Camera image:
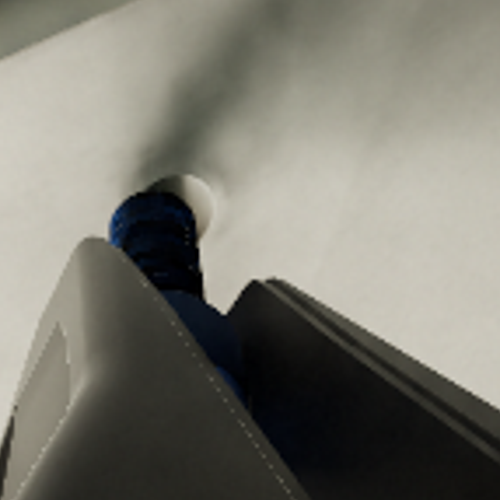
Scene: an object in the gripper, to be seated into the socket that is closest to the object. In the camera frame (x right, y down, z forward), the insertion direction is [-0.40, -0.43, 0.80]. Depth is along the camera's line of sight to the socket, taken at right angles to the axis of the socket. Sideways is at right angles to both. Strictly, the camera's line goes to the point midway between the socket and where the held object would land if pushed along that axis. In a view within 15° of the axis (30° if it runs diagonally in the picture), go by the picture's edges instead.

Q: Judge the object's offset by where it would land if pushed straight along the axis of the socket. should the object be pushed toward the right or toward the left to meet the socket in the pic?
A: toward the right

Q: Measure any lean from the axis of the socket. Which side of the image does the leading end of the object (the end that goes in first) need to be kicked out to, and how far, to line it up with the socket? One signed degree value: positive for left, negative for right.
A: 18°

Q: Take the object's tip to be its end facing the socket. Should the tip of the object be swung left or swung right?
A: It should be swung left.

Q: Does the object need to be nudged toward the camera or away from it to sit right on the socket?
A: Away from it

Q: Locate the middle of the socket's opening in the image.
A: (172, 217)

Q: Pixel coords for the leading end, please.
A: (152, 225)

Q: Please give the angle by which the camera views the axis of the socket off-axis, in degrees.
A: 37 degrees

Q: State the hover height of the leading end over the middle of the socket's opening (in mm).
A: 3.7 mm

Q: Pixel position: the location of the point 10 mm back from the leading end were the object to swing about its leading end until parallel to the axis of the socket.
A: (197, 277)

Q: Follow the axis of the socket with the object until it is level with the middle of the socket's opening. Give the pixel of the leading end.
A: (137, 208)

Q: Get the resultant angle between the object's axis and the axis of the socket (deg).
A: 21 degrees
